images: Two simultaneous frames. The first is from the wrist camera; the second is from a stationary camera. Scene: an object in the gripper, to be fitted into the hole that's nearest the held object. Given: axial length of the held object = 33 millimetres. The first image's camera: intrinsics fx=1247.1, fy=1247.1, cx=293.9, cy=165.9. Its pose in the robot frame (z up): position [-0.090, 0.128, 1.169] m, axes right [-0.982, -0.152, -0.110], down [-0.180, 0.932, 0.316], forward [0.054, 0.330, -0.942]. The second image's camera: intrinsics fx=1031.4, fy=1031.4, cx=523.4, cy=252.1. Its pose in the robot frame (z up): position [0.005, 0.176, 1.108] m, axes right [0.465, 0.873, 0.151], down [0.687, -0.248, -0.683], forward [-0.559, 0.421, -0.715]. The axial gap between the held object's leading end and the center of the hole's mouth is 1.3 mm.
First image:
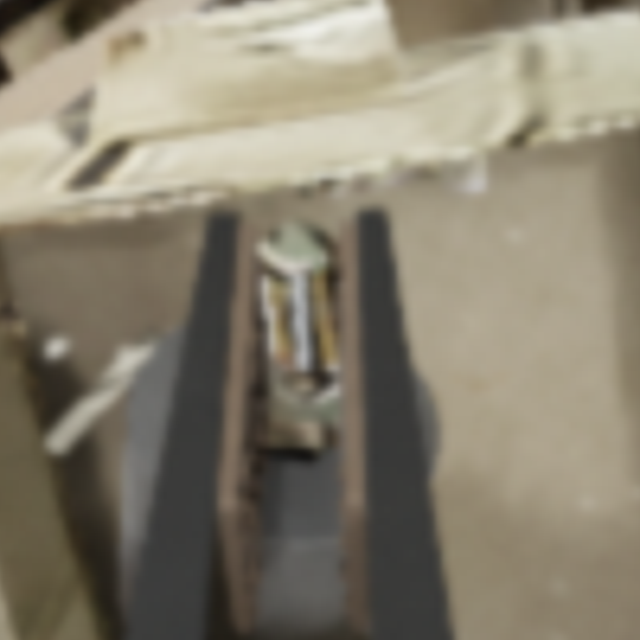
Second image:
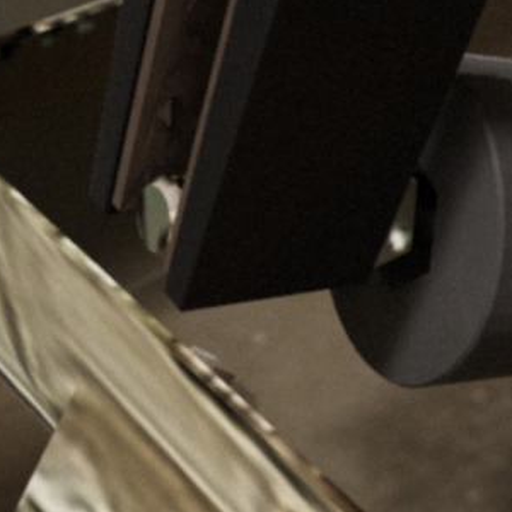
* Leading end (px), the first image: [308, 406]
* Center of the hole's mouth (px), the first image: [285, 410]
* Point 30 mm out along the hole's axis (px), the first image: [309, 258]
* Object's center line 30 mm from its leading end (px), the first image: [298, 259]
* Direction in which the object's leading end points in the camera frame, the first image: [0.05, 0.77, 0.64]
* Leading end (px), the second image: [380, 204]
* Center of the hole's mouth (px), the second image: [398, 218]
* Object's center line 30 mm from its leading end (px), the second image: [180, 217]
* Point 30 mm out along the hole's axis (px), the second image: [181, 219]
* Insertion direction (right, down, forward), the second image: [0.78, -0.02, 0.62]
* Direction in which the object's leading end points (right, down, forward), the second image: [0.67, -0.08, 0.73]
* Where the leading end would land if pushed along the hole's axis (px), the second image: [388, 204]
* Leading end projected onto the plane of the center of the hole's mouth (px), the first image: [307, 413]

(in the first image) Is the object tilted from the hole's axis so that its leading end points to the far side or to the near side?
Far side

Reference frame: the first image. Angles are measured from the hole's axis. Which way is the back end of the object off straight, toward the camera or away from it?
Toward the camera, by 3.5°.

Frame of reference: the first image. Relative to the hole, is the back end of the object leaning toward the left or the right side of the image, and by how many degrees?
Toward the left side, 8.9 degrees

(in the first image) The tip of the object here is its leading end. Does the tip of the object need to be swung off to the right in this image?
No.
